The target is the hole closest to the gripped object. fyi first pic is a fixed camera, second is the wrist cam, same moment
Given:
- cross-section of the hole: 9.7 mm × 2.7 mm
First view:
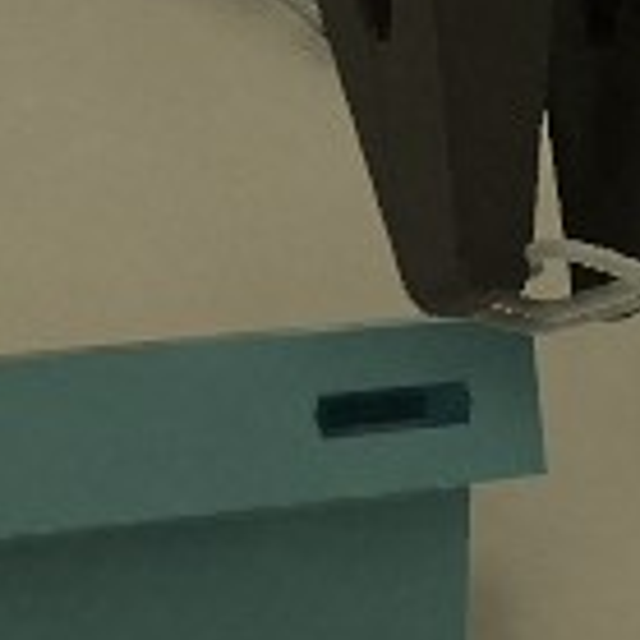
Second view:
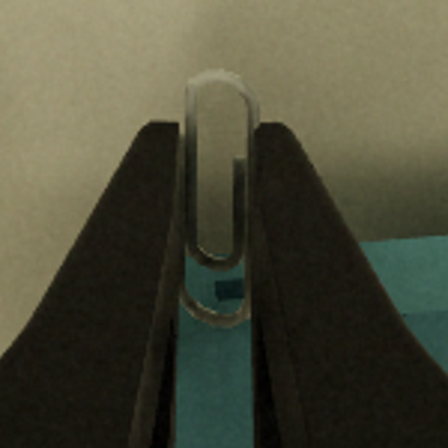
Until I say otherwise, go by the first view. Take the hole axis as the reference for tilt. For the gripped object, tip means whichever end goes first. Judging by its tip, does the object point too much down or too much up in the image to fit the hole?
down

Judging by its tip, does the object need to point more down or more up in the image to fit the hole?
up

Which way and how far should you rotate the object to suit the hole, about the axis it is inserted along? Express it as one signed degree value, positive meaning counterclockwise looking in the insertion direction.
+24°

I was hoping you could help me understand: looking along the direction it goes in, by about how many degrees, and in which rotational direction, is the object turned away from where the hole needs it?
24° clockwise

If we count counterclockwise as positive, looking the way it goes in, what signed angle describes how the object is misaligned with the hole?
-24°

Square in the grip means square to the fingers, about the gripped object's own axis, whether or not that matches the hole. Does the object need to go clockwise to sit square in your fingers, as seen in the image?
No

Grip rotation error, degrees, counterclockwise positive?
-18°

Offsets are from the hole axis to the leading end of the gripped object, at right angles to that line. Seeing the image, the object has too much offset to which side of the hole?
The right

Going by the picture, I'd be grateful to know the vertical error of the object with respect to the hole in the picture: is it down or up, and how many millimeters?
Up, 5.9 mm

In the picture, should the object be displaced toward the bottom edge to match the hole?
Yes
